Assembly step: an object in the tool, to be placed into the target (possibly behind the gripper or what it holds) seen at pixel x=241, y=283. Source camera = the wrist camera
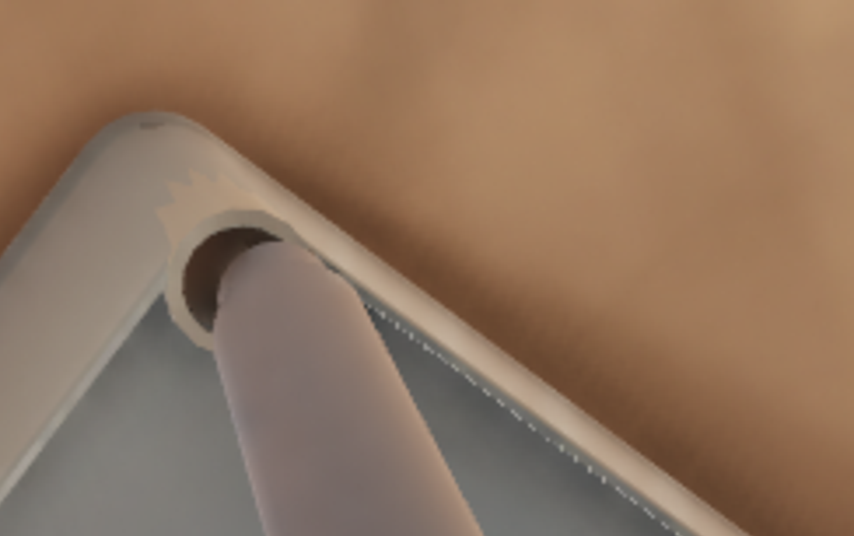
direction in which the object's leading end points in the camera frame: [0.04, -0.11, 0.99]
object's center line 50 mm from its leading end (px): (322, 414)
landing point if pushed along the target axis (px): (264, 286)
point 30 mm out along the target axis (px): (300, 346)
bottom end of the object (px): (276, 299)
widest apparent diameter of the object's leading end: 118 px
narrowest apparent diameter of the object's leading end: 114 px
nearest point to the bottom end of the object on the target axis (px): (253, 295)
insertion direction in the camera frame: [-0.08, -0.12, 0.99]
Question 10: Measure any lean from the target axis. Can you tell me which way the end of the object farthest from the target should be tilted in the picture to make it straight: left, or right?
Right
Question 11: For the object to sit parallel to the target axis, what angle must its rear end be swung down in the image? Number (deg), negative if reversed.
0
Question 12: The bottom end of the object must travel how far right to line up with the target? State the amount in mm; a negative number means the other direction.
-3
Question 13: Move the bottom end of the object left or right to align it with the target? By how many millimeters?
left, 3 mm
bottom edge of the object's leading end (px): (275, 356)
